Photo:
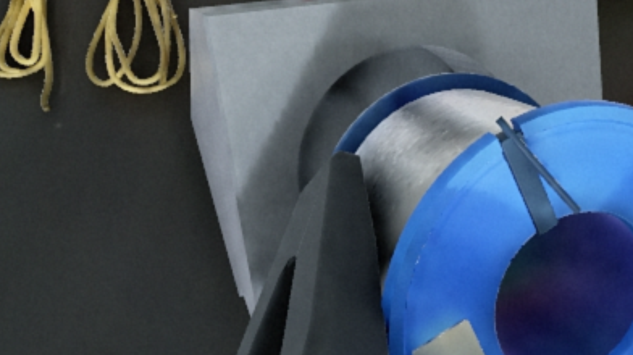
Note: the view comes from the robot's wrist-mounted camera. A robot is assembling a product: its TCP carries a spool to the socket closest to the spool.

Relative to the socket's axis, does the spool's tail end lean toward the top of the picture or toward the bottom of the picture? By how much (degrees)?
down, 0.7°
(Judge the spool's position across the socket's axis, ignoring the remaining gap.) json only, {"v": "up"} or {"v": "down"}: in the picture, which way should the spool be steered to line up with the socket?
{"v": "up"}
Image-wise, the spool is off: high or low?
Low
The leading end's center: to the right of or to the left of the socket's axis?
left
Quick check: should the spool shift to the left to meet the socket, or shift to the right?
It should shift to the right.
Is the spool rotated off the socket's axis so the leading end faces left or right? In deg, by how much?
right, 0.4°
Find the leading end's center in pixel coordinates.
[451, 206]
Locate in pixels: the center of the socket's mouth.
[419, 164]
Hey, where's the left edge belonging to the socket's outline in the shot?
[297, 177]
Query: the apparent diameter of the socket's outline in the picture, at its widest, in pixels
240 px
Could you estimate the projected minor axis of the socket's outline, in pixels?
219 px
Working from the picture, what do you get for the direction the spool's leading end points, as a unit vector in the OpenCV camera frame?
[-0.42, -0.18, 0.89]
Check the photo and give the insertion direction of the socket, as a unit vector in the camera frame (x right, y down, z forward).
[-0.43, -0.17, 0.89]
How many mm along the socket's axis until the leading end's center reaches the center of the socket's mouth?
24 mm
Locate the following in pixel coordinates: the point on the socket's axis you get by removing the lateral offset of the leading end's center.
[465, 193]
